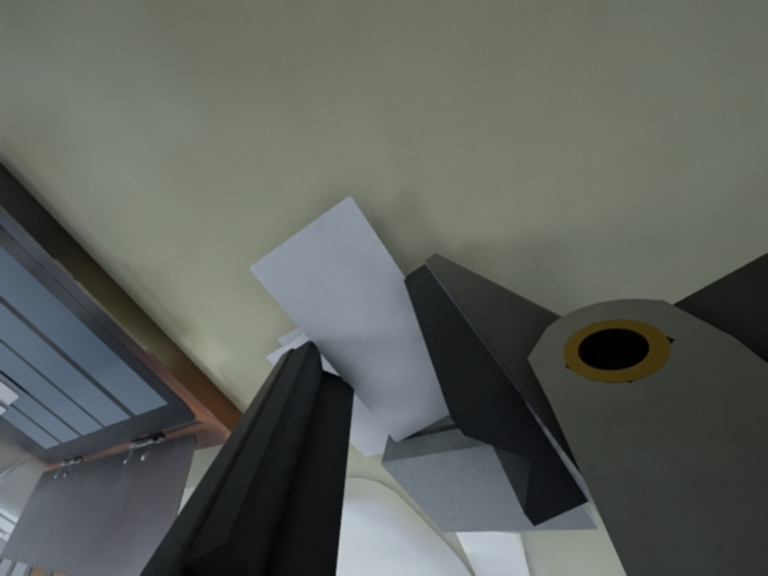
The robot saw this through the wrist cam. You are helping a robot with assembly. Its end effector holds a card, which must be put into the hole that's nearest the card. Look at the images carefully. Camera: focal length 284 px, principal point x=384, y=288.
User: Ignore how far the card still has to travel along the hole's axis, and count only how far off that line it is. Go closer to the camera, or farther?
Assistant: Closer.
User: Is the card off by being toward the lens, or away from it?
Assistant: Away from the lens, 2.5 mm.
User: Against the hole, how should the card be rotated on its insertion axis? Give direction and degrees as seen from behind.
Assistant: Clockwise 19°
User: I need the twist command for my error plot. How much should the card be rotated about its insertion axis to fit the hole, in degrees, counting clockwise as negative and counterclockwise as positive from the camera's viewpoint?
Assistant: -19°
